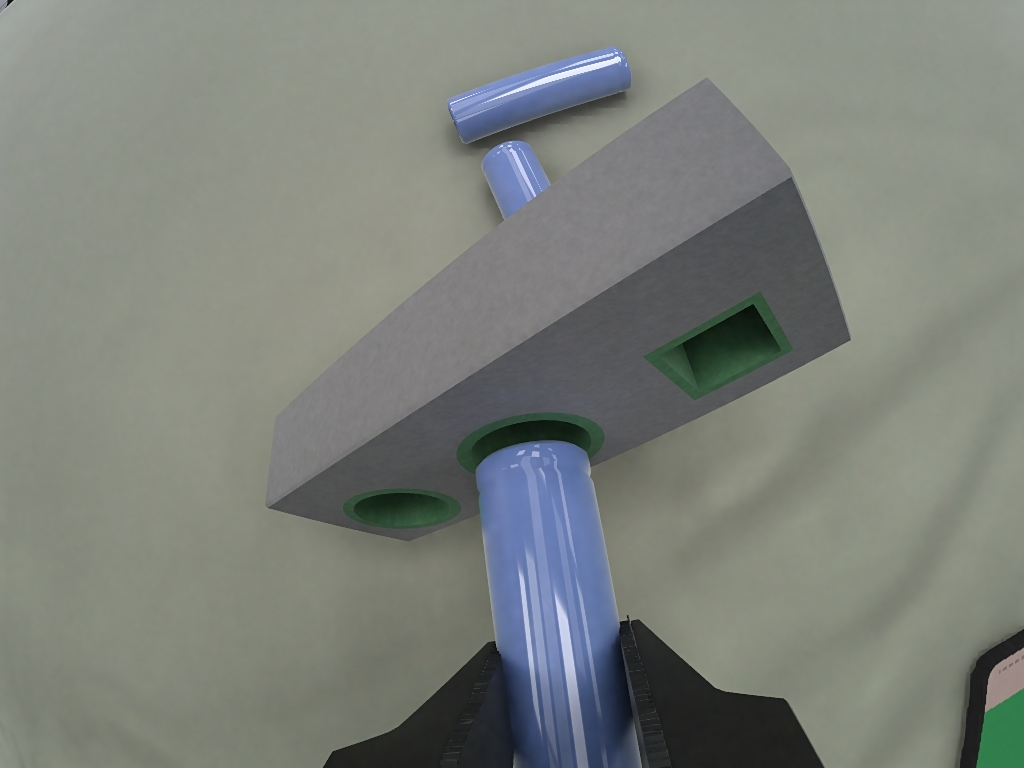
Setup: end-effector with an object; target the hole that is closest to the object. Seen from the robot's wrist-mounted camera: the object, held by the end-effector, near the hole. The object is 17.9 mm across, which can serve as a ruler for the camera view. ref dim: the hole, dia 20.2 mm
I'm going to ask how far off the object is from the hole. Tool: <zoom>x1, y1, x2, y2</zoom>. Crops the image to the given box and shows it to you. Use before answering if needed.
<zoom>220, 138, 850, 768</zoom>
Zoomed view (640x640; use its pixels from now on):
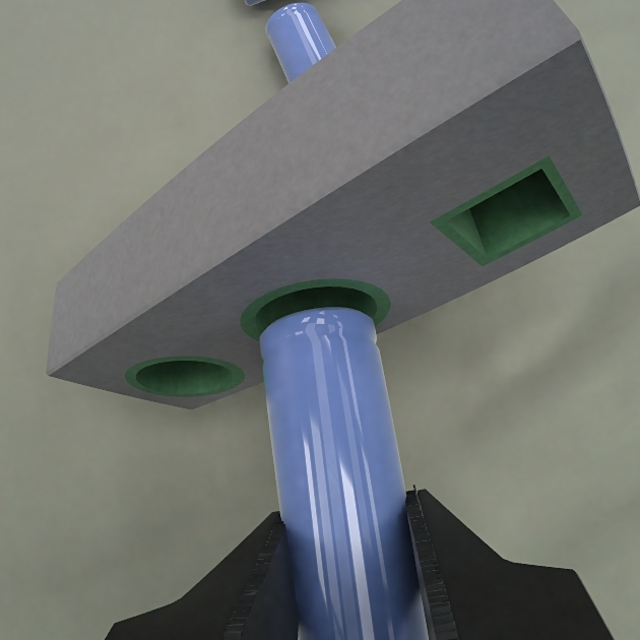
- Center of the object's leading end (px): (316, 327)
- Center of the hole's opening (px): (316, 317)
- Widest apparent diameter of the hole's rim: 124 px
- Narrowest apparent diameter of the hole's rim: 54 px
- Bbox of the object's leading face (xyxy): [258, 304, 372, 347]
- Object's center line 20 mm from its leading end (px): (335, 454)
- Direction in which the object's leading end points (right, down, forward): [-0.13, -0.86, 0.49]
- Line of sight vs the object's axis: 70 degrees
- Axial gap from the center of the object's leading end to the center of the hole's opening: 2.9 mm
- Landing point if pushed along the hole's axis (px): (313, 311)
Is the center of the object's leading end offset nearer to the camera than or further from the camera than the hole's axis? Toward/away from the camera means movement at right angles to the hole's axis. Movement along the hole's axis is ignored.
Nearer
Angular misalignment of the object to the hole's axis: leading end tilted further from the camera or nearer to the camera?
Nearer
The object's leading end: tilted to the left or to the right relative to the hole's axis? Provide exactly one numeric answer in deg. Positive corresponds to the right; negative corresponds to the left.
-1
